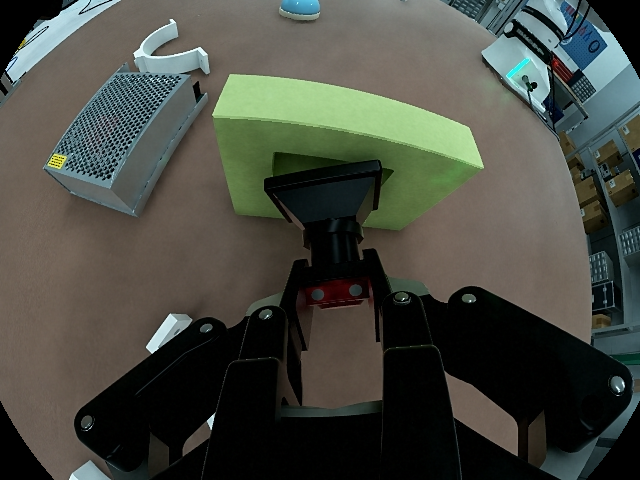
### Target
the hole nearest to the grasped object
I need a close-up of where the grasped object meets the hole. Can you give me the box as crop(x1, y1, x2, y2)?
crop(190, 60, 440, 310)
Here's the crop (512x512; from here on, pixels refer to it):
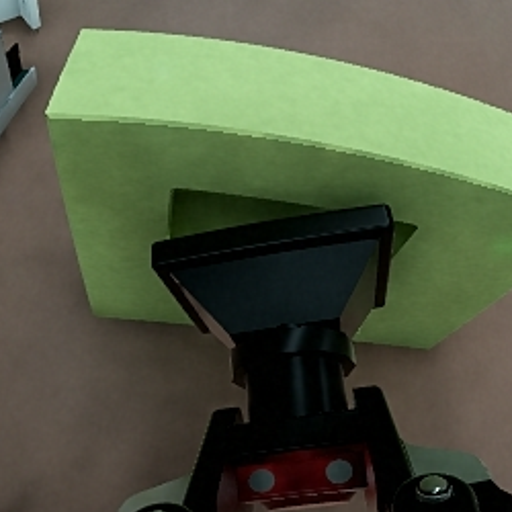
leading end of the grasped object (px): (279, 263)

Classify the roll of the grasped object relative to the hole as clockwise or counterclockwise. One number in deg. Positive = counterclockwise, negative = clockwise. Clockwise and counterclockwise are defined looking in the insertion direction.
21

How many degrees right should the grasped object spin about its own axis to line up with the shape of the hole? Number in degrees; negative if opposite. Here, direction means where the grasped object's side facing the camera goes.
21
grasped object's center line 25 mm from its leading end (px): (291, 361)

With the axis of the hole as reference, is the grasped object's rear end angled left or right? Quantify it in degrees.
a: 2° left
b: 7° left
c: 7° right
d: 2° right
c

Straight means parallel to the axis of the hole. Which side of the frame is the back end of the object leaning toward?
Right
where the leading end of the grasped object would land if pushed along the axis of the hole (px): (280, 249)
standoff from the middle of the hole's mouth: 4.1 mm
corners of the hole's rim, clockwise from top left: (169, 187), (420, 225), (352, 305), (164, 284)
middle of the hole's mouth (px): (278, 255)
